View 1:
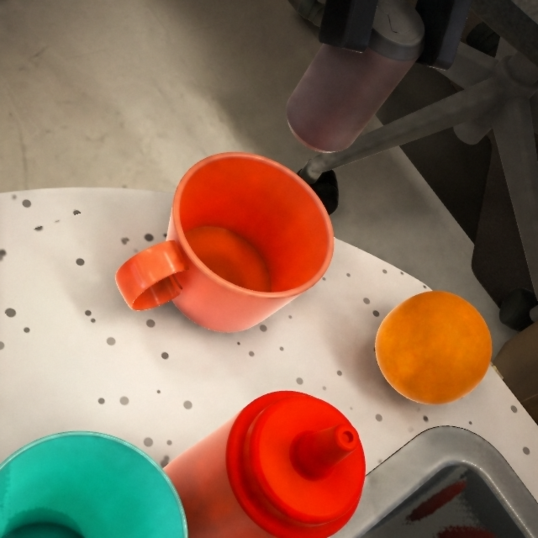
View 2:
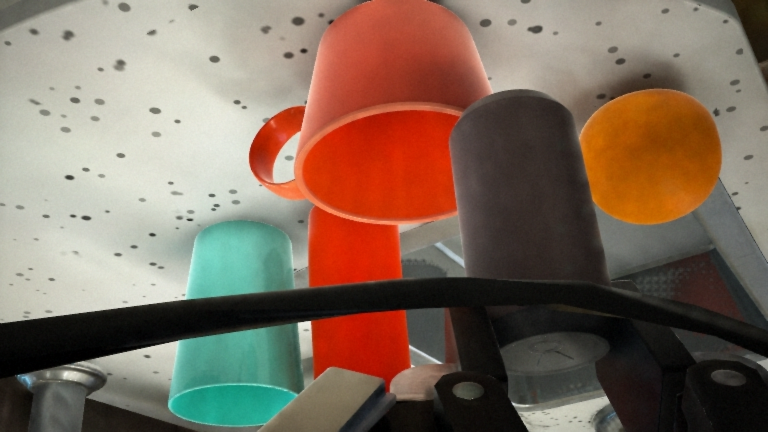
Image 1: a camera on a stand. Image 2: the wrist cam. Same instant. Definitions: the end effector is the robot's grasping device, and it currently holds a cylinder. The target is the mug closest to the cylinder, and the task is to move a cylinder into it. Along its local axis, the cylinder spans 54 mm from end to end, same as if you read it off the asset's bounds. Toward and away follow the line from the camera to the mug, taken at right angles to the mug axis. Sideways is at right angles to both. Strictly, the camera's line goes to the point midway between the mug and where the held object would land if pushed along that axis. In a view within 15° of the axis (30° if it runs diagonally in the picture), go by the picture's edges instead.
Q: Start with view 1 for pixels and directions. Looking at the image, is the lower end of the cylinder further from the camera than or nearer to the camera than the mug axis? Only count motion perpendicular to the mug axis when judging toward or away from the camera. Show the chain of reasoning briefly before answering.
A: View 1: leading end at [316, 126], mug at [256, 222]
View 2: leading end at [509, 121], mug at [404, 171]
Let g be the gap along the axis, d the offset away from view 1's camera, and s the offset to the right in view 1
s ≈ -0.8 mm
In view 1 it looks 40.6 mm out along the axis: 0.64 g + 0.77 d = 40.6
In view 2 it looks -9.1 mm out along the axis: 0.84 g - 0.45 d + 0.31 s = -9.1
Solving: g = 12.3 mm, d = 42.5 mm
Answer: Further

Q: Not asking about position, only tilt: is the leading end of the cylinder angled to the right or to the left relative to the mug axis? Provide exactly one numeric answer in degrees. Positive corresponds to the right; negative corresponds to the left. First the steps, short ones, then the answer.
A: Leading end at [316, 126]
50 mm back along its center line: [386, 26]
If it were straight, that would be at [383, 25]
The difference has a component of 2.4 px to the right
At about 3.25 px/mm, that's 2.4 / 3.25 = 0.7 mm
Its tail end leans asin(0.7 / 50) = 1° that way, so its leading end points to the left
Answer: -1
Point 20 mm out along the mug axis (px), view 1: [278, 189]
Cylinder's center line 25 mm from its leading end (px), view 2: [526, 220]
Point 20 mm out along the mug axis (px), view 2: [409, 237]
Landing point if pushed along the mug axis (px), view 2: [502, 78]
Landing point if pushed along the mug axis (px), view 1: [303, 147]

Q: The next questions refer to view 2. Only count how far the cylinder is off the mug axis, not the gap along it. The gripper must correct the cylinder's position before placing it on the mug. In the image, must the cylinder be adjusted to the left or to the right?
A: To the left

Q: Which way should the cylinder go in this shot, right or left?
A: It should go left.
